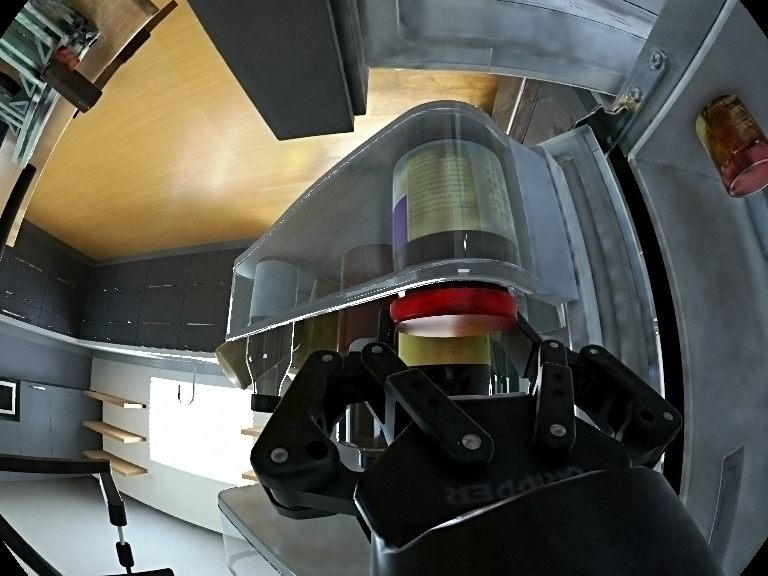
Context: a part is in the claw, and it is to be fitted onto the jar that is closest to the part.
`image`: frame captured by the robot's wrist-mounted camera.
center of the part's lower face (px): [453, 306]
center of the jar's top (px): [458, 304]
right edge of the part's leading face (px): [515, 303]
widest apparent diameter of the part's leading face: 126 px
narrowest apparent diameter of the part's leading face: 32 px
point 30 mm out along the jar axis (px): [461, 362]
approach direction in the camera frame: [0.00, -0.95, 0.31]
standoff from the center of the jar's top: 2 mm
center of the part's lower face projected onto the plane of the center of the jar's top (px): [453, 303]
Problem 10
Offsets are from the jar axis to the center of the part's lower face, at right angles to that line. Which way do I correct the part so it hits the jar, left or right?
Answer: right
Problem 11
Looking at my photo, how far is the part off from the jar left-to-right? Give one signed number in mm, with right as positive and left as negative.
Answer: -3 mm
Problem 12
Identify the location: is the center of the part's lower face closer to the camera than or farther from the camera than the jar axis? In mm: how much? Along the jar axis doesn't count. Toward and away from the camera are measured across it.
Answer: 3 mm closer
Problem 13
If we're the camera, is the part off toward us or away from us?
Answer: toward us
